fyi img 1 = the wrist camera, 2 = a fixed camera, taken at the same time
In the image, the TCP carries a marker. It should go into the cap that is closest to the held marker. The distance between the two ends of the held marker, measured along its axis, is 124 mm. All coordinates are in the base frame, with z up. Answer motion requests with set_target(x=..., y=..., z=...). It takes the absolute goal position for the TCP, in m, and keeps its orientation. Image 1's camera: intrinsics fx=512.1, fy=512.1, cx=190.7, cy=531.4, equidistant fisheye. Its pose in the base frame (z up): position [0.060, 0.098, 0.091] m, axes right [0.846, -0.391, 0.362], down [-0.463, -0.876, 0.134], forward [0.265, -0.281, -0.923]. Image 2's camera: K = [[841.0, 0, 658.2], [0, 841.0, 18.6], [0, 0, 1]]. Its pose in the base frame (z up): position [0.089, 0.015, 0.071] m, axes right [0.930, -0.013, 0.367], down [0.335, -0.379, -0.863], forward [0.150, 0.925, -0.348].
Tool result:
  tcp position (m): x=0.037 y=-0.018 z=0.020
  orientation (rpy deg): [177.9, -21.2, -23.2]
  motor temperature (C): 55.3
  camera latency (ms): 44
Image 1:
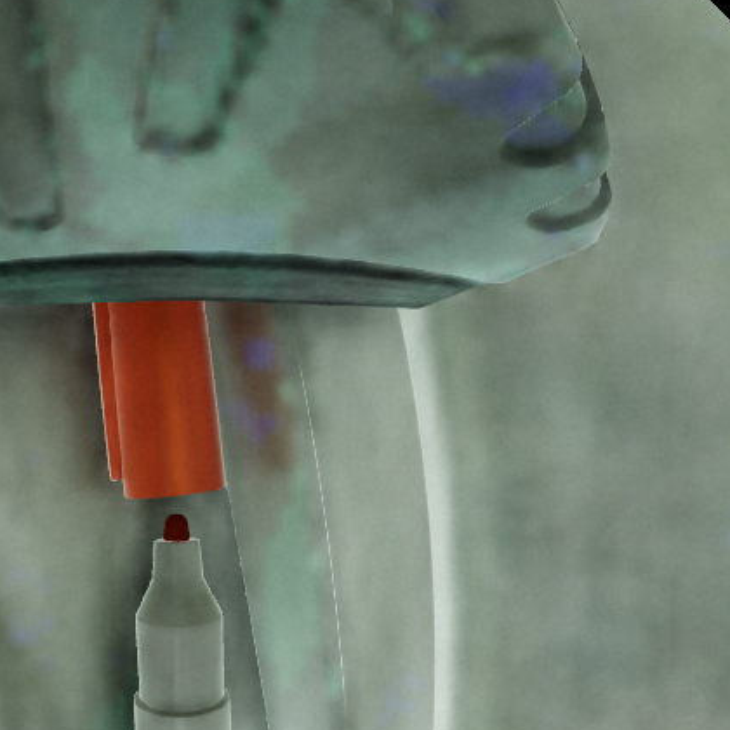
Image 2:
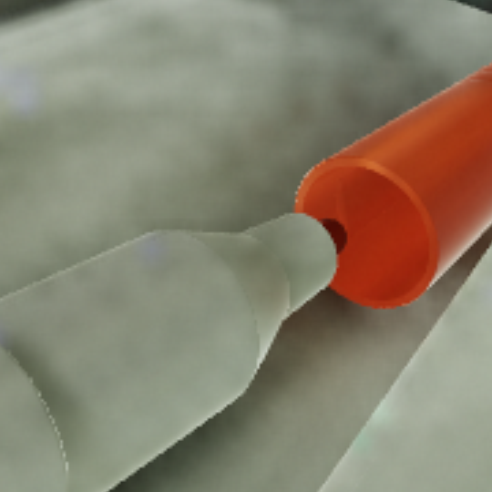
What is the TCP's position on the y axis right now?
-0.018 m
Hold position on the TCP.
set_target(x=0.037, y=-0.018, z=0.020)
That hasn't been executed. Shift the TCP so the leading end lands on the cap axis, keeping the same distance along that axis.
set_target(x=0.038, y=-0.018, z=0.018)
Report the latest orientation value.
[177.9, -21.2, -23.2]
